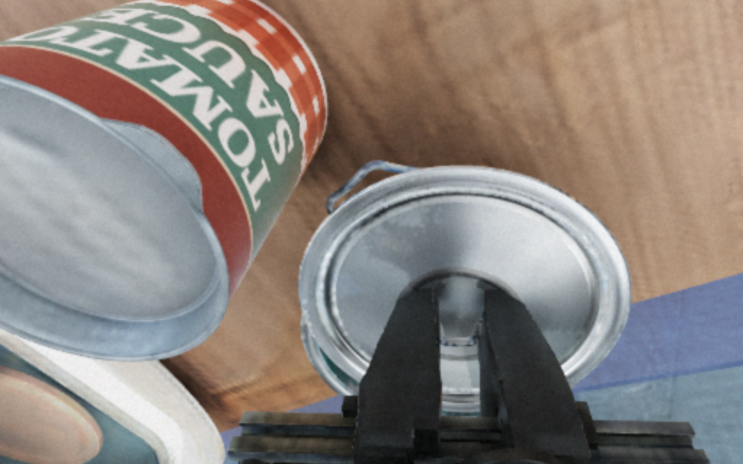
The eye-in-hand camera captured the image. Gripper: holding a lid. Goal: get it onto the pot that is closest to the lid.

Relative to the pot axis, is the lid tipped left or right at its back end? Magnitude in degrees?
Left, 1°
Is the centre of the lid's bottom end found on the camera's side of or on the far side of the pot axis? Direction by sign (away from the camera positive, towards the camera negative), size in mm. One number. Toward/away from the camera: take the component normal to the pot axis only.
-22
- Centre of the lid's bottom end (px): (458, 308)
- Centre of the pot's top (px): (443, 350)
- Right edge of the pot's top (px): (593, 357)
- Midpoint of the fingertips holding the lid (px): (458, 322)
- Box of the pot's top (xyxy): [300, 231, 595, 432]
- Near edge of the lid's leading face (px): (464, 163)
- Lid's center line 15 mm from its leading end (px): (457, 344)
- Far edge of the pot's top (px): (442, 433)
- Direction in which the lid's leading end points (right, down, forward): [0.09, -0.59, 0.80]
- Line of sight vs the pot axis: 49°
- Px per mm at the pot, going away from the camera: 1.9
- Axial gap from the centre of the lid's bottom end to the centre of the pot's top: 2 mm
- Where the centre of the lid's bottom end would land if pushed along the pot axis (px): (458, 304)
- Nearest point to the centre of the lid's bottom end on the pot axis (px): (443, 355)
